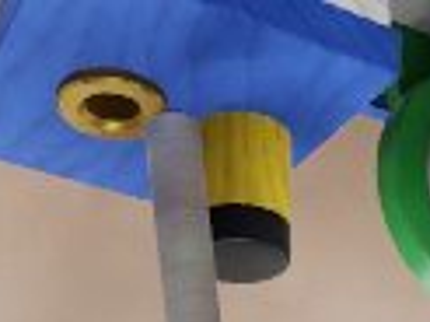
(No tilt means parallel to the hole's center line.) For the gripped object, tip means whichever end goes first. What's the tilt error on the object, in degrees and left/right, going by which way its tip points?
7° left
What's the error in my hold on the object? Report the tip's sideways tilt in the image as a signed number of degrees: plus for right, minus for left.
-7°
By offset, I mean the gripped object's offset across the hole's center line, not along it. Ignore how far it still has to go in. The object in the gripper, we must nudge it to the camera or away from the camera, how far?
Away from the camera, 11 mm.
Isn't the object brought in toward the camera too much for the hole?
Yes
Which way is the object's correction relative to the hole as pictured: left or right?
Left
